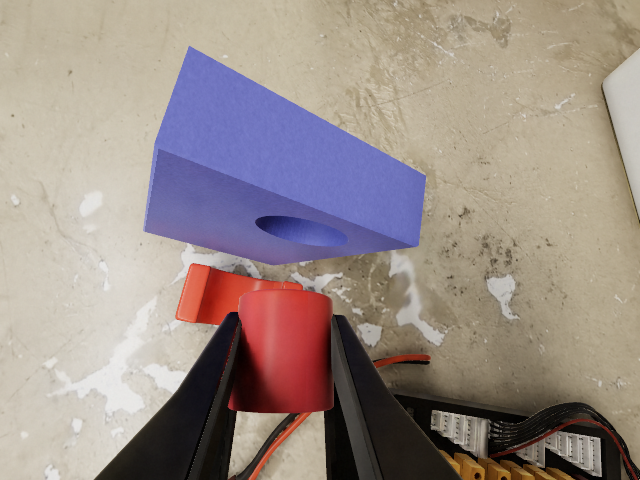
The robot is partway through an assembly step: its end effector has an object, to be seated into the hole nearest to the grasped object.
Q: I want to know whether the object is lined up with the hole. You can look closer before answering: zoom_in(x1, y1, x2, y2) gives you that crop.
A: zoom_in(110, 130, 460, 480)
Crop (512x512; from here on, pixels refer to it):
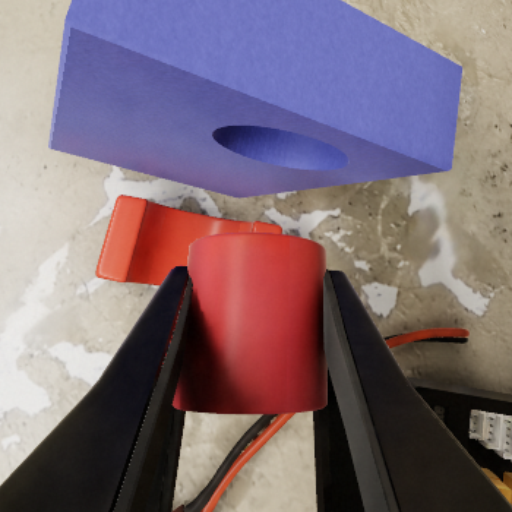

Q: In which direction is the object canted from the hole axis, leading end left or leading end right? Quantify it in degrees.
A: 9° left

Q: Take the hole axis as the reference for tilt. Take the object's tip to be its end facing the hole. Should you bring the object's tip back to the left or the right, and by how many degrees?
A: The right, 9°

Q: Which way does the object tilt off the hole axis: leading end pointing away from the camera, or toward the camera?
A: Away

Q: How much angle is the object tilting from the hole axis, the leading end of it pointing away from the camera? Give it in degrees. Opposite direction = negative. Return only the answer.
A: 10

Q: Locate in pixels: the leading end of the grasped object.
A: (258,248)

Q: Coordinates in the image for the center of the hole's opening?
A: (281,150)

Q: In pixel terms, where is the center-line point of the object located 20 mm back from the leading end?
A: (253,347)

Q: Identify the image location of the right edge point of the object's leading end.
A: (325,250)

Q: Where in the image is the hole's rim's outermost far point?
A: (277,165)

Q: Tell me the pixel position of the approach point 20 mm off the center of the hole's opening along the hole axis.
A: (263,237)

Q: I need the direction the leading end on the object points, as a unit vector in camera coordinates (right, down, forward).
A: [0.01, -0.92, 0.39]

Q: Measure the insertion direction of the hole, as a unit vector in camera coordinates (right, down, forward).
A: [0.18, -0.95, 0.24]

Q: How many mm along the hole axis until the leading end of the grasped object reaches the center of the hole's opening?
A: 22.5 mm

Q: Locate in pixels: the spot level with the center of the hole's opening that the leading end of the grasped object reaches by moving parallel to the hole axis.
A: (279,150)
